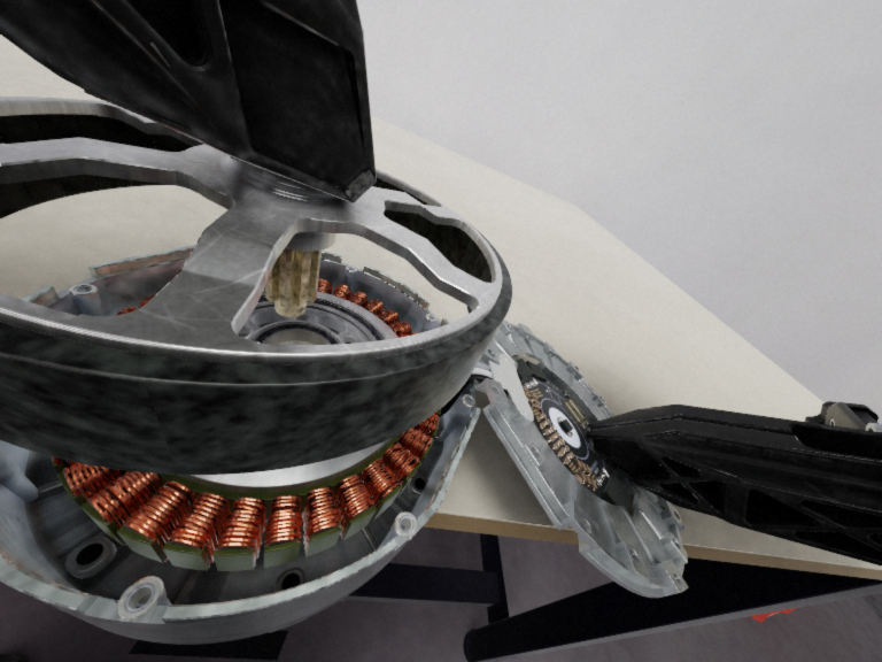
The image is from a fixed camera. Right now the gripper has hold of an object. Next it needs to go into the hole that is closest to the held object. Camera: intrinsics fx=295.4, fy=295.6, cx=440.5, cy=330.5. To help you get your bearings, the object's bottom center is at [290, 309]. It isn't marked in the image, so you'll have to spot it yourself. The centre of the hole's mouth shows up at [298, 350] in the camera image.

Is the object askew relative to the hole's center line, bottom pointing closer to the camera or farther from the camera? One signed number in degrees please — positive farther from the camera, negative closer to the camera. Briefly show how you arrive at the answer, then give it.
Bottom at [290, 309]
20 mm back along its center line: [294, 226]
If it were straight, that would be at [296, 228]
The difference has a component of 0.8 px farther from the camera
At about 2.31 px/mm, that's 0.8 / 2.31 = 0.3 mm
Its upper end leans asin(0.3 / 20) = 1° that way, so its bottom points closer to the camera
Final answer: -1
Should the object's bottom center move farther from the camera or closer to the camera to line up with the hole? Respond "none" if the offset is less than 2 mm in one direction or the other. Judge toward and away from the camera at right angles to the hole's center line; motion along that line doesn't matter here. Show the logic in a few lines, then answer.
Bottom at [290, 309], hole at [298, 350]
Gap along the axis ≈ 9.5 mm
Pushed straight in, it lands at [288, 338]
Its miss has a component of 11.4 px farther from the camera
Scale that way ≈ 2.89 px/mm
Offset = 11.4 / 2.89 = 3.9 mm
Final answer: Closer
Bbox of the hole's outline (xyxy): [262, 330, 331, 374]
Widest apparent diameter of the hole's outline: 69 px
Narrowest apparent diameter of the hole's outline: 45 px
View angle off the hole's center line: 44°
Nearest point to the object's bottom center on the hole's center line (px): [301, 321]
